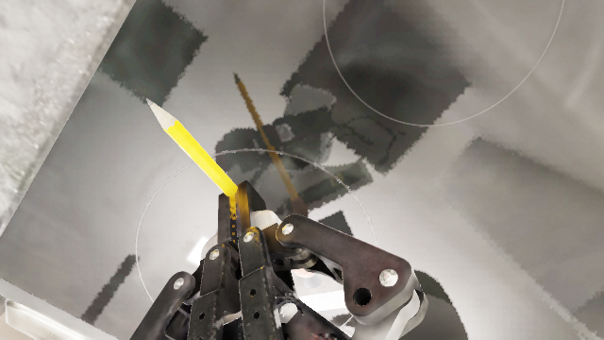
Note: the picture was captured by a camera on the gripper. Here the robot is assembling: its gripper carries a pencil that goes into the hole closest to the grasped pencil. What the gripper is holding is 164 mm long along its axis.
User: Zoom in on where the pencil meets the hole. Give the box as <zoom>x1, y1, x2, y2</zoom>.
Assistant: <zoom>270, 220, 370, 320</zoom>
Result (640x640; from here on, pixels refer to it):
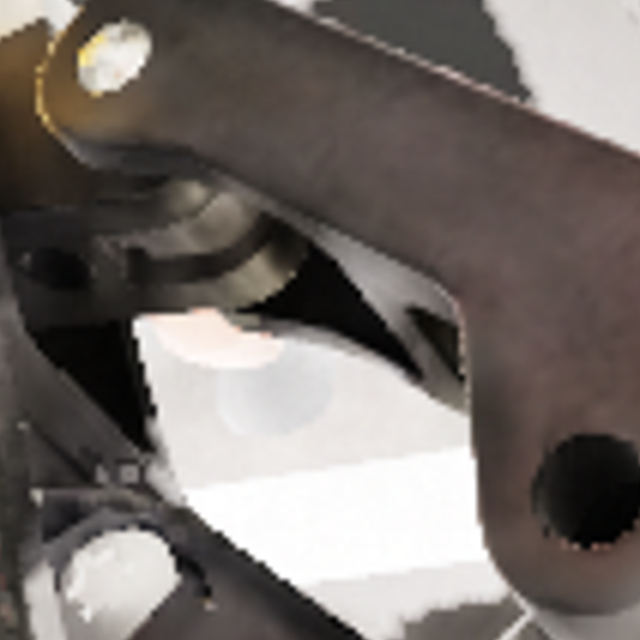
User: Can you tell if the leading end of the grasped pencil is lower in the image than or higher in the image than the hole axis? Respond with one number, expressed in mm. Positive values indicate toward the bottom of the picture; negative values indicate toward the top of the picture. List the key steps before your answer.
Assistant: Leading end at (250, 348), hole at (275, 380)
Gap along the axis ≈ 5.0 mm
Pushed straight in, it lands at (266, 362)
Its miss has a component of 19.6 px toward the top of the picture
Scale that way ≈ 8.68 px/mm
Offset = 19.6 / 8.68 = 2.3 mm
=> -2.3
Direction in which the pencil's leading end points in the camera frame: [0.43, 0.64, 0.64]
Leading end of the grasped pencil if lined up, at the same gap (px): (258, 367)
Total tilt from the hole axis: 8 degrees
